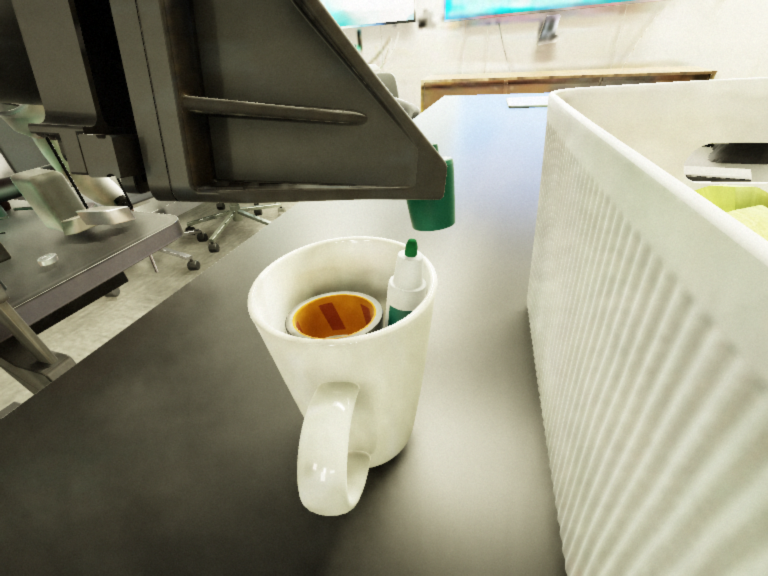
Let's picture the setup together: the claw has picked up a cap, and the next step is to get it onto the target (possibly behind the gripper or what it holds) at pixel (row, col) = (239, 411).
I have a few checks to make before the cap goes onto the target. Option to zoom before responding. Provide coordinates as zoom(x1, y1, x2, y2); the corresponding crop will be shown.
zoom(390, 160, 490, 260)
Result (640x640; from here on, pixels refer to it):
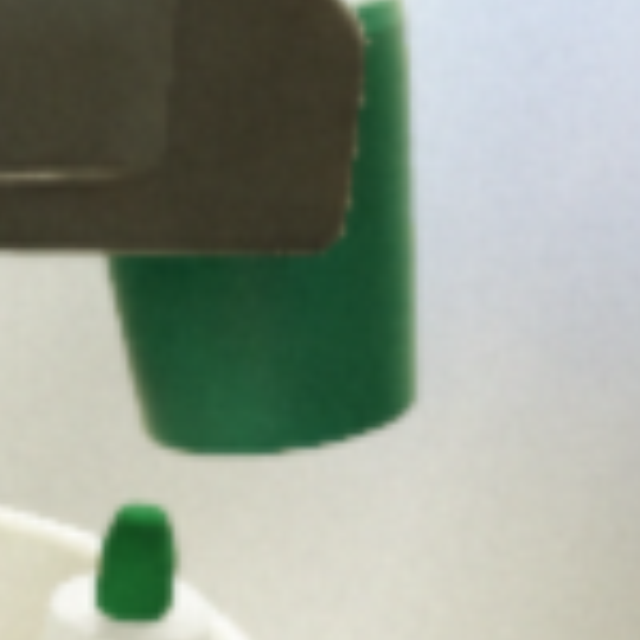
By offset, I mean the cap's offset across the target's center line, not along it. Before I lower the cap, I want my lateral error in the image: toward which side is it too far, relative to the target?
The right.
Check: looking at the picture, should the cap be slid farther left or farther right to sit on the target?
Farther left
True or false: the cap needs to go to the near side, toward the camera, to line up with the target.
False
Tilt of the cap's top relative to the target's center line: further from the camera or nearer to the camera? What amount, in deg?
further, 9°
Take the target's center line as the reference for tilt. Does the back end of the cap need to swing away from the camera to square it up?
No
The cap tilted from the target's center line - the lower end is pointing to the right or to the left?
right
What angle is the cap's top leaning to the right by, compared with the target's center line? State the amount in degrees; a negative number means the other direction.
-7
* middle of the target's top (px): (140, 510)
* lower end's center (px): (278, 417)
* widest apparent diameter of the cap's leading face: 279 px
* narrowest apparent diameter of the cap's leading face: 74 px
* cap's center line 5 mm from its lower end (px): (270, 338)
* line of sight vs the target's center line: 63°
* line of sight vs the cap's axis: 74°
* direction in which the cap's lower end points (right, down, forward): [0.16, 0.89, 0.42]
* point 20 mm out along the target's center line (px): (137, 209)
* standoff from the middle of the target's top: 7.1 mm
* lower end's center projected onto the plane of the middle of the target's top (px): (275, 520)
